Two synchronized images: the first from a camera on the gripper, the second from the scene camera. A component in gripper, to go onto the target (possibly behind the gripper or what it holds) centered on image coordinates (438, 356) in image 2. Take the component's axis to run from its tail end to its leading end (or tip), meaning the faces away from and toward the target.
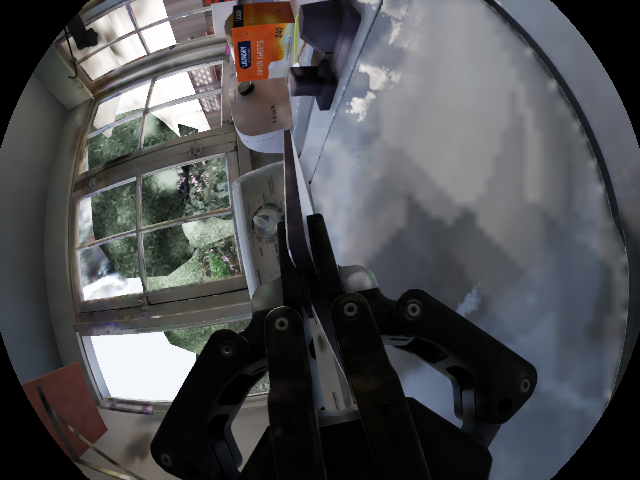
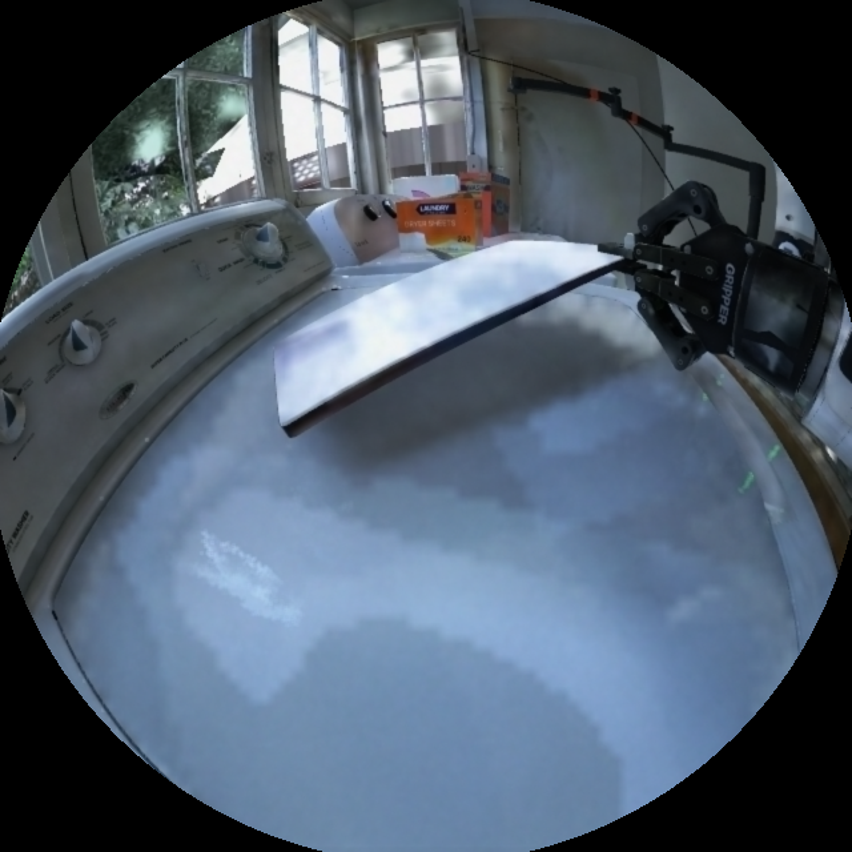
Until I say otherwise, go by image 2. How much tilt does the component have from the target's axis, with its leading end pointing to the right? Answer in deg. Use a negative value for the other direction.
13
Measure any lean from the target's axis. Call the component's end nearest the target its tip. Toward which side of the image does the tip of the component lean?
Right
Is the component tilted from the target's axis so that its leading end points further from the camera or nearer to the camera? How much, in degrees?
Nearer, 1°
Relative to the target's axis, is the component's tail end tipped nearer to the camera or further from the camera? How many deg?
Further, 1°
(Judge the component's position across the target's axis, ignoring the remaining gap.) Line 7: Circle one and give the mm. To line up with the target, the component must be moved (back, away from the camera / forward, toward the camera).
Forward, toward the camera, 33.4 mm
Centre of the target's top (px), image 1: (370, 313)
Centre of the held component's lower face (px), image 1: (331, 290)
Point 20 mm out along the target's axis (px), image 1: (352, 318)
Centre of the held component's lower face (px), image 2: (455, 290)
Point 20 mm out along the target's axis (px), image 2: (437, 330)
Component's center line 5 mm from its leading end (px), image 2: (454, 283)
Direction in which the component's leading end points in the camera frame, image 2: [0.30, 0.73, 0.62]
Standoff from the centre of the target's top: 37.6 mm
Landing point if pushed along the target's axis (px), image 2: (457, 336)
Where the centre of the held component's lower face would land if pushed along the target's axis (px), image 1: (366, 281)
